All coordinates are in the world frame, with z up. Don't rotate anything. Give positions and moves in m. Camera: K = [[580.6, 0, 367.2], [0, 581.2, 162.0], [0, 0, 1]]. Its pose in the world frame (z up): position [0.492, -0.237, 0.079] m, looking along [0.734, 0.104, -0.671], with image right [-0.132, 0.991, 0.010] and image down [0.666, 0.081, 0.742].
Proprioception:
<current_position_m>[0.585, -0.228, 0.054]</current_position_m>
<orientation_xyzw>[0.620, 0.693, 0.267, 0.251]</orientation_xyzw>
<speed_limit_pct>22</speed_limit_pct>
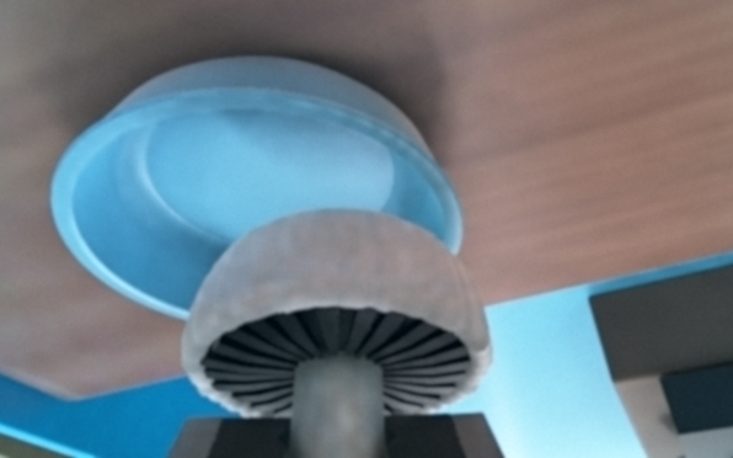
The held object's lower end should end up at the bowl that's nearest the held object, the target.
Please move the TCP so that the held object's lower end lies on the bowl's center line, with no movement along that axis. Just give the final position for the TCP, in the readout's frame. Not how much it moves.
[0.591, -0.242, 0.054]
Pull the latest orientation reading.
[0.620, 0.693, 0.267, 0.251]
